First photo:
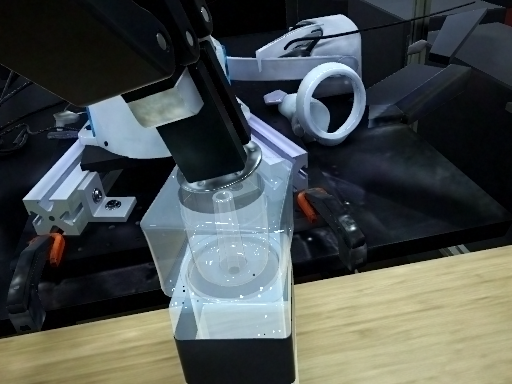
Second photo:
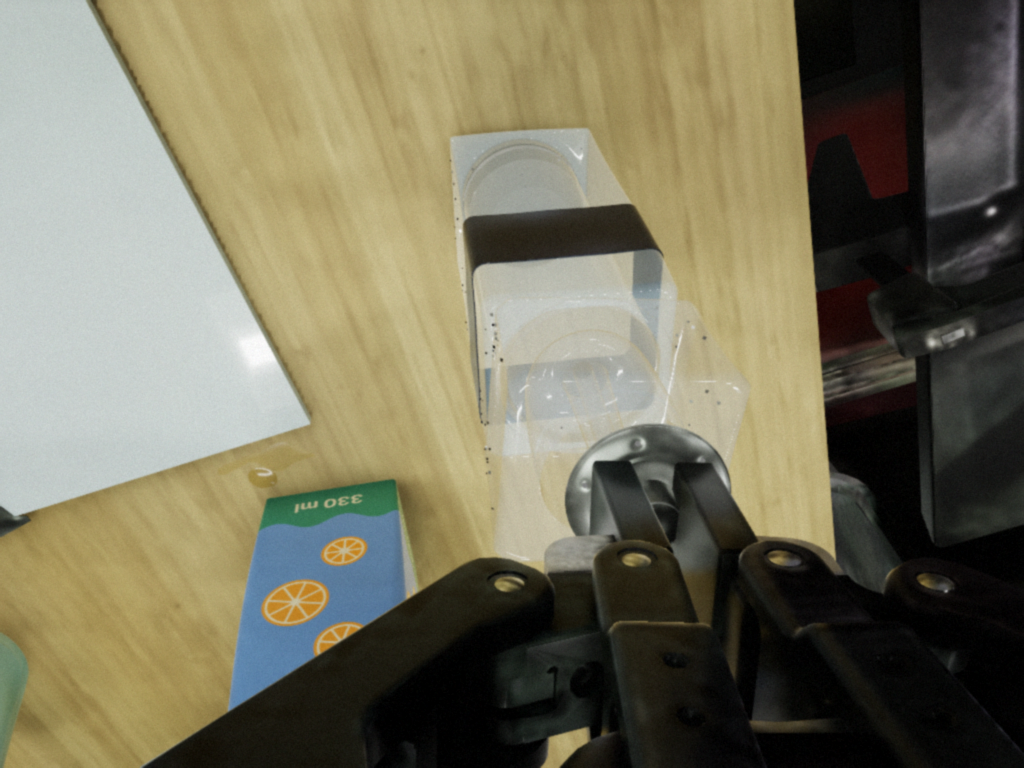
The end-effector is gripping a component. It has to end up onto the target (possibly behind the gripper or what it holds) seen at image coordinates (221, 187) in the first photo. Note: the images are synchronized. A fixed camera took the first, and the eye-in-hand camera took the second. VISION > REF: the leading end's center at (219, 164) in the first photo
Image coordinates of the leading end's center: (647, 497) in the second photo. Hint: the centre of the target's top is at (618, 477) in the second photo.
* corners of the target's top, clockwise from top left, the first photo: (179, 156), (292, 156), (277, 229), (135, 224)
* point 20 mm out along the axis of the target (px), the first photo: (213, 136)
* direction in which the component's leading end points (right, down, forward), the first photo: [0.25, 0.77, 0.59]
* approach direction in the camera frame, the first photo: [0.09, 0.84, 0.54]
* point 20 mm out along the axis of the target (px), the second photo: (642, 547)
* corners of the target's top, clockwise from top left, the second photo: (511, 378), (756, 378), (708, 560), (494, 565)
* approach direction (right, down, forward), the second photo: [-0.12, -0.54, 0.83]
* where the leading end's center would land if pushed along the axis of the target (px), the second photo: (639, 474)
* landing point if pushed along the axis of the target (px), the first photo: (222, 181)

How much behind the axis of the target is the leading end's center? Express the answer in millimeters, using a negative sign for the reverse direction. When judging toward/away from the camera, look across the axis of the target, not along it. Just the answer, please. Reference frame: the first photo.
4.1

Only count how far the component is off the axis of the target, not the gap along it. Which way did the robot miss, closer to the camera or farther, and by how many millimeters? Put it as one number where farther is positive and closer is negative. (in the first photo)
+4.1 mm

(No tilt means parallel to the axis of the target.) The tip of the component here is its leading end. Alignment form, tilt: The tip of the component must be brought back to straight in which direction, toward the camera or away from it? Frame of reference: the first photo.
The tip must be brought back 3.1° toward the camera.

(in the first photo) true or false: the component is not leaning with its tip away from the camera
false

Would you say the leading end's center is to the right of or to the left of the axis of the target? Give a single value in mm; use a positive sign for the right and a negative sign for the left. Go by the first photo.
0.5
